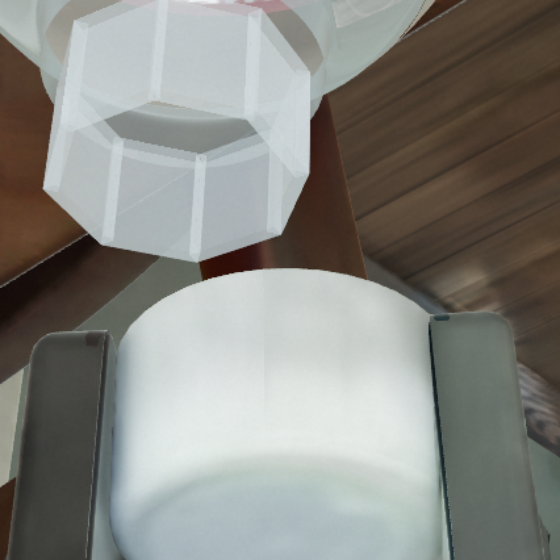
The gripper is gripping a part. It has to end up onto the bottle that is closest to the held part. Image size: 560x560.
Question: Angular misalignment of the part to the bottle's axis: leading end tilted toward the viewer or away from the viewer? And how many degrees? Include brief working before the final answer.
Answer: Leading end at (284, 370)
10 mm back along its center line: (286, 467)
If it were straight, that would be at (282, 468)
The difference has a component of 1.2 px toward the viewer
At about 5.95 px/mm, that's 1.2 / 5.95 = 0.2 mm
Its rear end leans asin(0.2 / 10) = 1° that way, so its leading end points away from the viewer
So: away, 1°
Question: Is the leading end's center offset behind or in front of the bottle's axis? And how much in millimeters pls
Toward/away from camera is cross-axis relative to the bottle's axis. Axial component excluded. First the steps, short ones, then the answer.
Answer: Leading end at (284, 370), bottle at (174, 181)
Gap along the axis ≈ 17.4 mm
Pushed straight on, it lands at (288, 217)
Its miss has a component of 29.3 px away from the viewer
Scale that way ≈ 6.78 px/mm
Offset = 29.3 / 6.78 = 4.3 mm
So: behind, 4.3 mm
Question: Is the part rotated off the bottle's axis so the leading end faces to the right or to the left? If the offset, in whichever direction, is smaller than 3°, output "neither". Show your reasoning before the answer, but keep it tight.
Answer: Leading end at (284, 370)
10 mm back along its center line: (286, 467)
If it were straight, that would be at (282, 468)
The difference has a component of 3.1 px to the right
At about 11.78 px/mm, that's 3.1 / 11.78 = 0.3 mm
Its rear end leans asin(0.3 / 10) = 2° that way, so its leading end points to the left
So: neither
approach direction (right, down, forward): [-0.01, -0.80, 0.59]
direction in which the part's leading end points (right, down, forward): [-0.03, -0.79, 0.61]
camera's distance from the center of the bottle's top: 15.0 cm
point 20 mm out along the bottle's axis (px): (160, 362)
